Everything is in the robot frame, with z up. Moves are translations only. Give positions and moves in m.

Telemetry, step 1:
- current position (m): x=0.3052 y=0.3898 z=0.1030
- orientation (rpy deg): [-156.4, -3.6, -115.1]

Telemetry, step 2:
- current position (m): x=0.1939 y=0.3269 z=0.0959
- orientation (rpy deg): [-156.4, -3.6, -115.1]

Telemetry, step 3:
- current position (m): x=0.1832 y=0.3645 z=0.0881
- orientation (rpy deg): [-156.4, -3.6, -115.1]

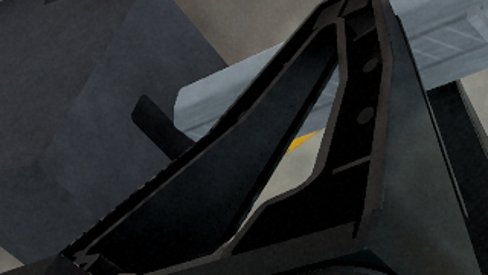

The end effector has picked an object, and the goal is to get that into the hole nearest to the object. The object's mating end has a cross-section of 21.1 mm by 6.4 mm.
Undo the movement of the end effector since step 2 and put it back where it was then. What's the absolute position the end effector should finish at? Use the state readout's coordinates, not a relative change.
x=0.1939 y=0.3269 z=0.0959
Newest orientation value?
[-156.4, -3.6, -115.1]
